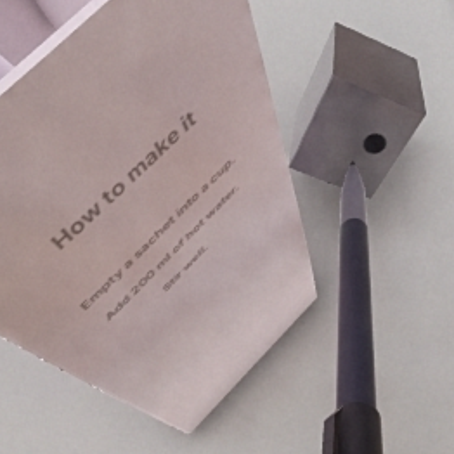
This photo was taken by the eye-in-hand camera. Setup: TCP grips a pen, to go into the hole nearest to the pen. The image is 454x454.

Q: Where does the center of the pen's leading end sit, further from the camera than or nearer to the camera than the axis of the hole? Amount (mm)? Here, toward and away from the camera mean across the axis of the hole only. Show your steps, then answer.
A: Leading end at (352, 161), hole at (374, 143)
Gap along the axis ≈ 1.2 mm
Pushed straight in, it lands at (352, 159)
Its miss has a component of 14.2 px further from the camera
Scale that way ≈ 2.47 px/mm
Offset = 14.2 / 2.47 = 5.7 mm
=> 5.7 mm further
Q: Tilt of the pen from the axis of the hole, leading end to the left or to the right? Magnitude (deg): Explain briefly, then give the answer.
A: Leading end at (352, 161)
50 mm back along its center line: (353, 247)
If it were straight, that would be at (352, 258)
The difference has a component of 1.2 px to the right
At about 3.43 px/mm, that's 1.2 / 3.43 = 0.3 mm
Its rear end leans asin(0.3 / 50) = 0° that way
=> 0°
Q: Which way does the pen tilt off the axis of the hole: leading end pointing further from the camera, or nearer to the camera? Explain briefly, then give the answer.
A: Leading end at (352, 161)
50 mm back along its center line: (353, 247)
If it were straight, that would be at (352, 258)
The difference has a component of 11.1 px nearer to the camera
At about 2.49 px/mm, that's 11.1 / 2.49 = 4.5 mm
Its rear end leans asin(4.5 / 50) = 5° that way, so its leading end points further from the camera
=> further
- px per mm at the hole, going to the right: 2.9
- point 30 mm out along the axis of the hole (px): (377, 197)
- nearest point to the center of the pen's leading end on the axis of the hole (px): (374, 145)
